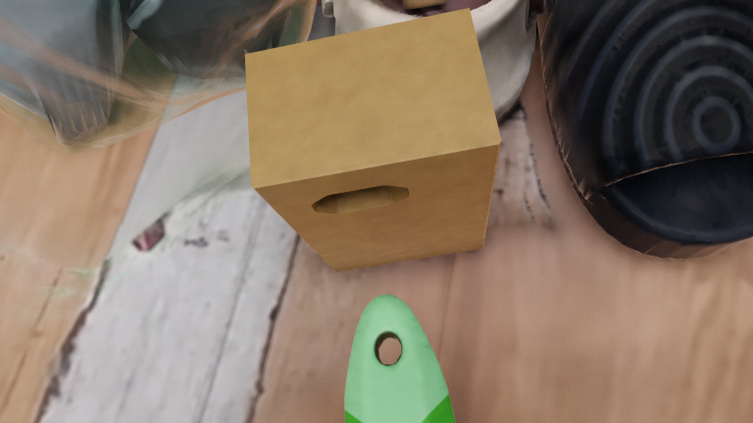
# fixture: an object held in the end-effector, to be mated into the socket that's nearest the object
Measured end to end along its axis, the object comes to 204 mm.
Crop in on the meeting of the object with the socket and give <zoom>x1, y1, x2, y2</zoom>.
<zoom>190, 73, 540, 423</zoom>
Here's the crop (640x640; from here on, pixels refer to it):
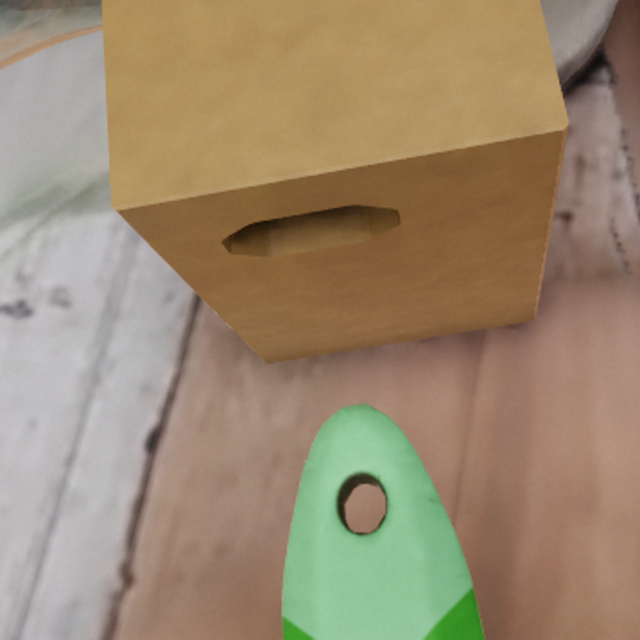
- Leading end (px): (354, 408)
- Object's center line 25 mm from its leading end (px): (375, 578)
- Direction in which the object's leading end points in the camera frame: [-0.11, -0.87, 0.49]
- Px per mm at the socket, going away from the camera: 2.2
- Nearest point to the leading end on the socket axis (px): (334, 414)
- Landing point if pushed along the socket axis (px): (329, 222)
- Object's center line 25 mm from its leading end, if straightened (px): (377, 580)

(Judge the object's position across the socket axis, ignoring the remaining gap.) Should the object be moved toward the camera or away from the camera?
away from the camera

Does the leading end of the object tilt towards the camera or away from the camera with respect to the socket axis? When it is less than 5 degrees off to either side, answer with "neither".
Away

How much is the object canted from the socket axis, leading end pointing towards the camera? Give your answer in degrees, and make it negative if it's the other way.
-9
